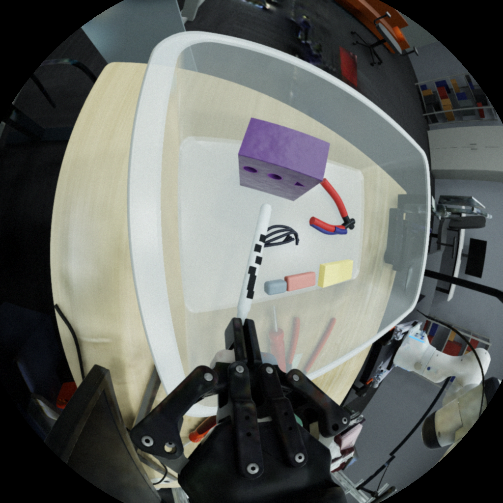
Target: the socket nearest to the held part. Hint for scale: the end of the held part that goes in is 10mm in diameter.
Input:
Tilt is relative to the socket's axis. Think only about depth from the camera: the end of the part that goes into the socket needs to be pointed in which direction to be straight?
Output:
Toward the camera
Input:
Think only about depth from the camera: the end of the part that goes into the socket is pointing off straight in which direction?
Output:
Away from the camera
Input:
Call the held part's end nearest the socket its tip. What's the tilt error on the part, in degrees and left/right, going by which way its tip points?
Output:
2.9° left
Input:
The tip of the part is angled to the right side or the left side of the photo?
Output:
It is angled to the left side.
